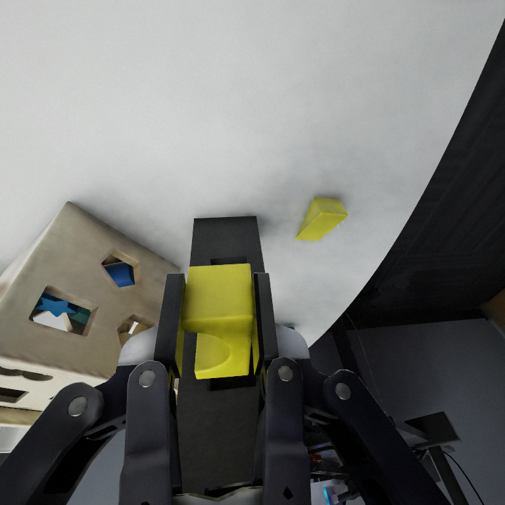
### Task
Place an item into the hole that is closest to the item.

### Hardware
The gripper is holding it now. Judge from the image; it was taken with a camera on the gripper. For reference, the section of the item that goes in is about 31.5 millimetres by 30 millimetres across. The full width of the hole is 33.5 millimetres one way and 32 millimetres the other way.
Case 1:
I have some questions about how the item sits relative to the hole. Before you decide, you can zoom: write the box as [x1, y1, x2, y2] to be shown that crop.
[150, 250, 340, 440]
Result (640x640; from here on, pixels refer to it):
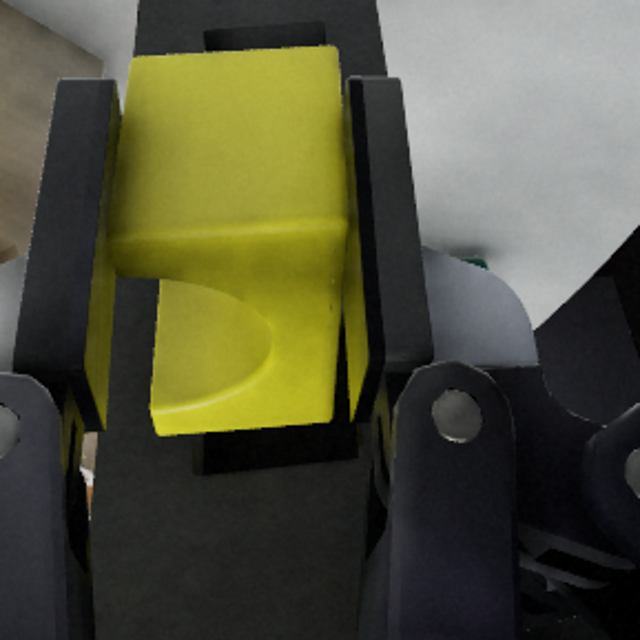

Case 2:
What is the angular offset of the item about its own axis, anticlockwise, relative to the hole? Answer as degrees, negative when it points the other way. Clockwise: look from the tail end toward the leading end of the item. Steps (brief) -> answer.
Across its leading end, its midline runs from x=162, y=346 to x=329, y=337
Matched to the hole, that would run from x=162, y=347 to x=329, y=335
So it's rolled about 1° clockwise
Answer: -1

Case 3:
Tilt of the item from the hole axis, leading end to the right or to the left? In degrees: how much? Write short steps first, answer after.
Leading end at x=246, y=341
50 mm back along its center line: x=231, y=177
If it were straight, that would be at x=224, y=186
The difference has a component of 7.6 px to the right
At about 7.31 px/mm, that's 7.6 / 7.31 = 1.0 mm
Its tail end leans asin(1.0 / 50) = 1° that way, so its leading end points to the left
Answer: 1° left

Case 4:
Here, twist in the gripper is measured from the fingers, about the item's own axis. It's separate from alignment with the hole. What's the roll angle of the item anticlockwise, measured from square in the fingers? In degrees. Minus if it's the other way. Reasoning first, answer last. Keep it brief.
Across its leading end, its midline runs from x=162, y=346 to x=329, y=337
Square in the fingers, that would run from x=162, y=346 to x=329, y=336
So it's rolled about 1° clockwise
Answer: -1

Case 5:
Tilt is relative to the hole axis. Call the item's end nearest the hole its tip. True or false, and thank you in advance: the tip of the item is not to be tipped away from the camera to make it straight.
False

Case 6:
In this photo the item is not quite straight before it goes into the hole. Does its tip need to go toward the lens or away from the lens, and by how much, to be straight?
Away from the lens, 2°
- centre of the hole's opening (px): x=277, y=376
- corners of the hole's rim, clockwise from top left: x=196, y=302, x=350, y=290, x=367, y=460, x=191, y=476
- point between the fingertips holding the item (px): x=232, y=114
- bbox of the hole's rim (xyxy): [191, 290, 367, 476]
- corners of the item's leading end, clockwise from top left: x=168, y=266, x=324, y=258, x=335, y=427, x=155, y=438
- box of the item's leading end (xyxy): [155, 258, 335, 438]
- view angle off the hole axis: 22°
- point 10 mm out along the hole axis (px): x=275, y=355
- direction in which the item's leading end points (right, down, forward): [-0.03, 0.71, 0.70]
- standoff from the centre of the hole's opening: 19.0 mm
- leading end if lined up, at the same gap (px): x=273, y=334
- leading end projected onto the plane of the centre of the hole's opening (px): x=252, y=383
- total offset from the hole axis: 4.8 mm
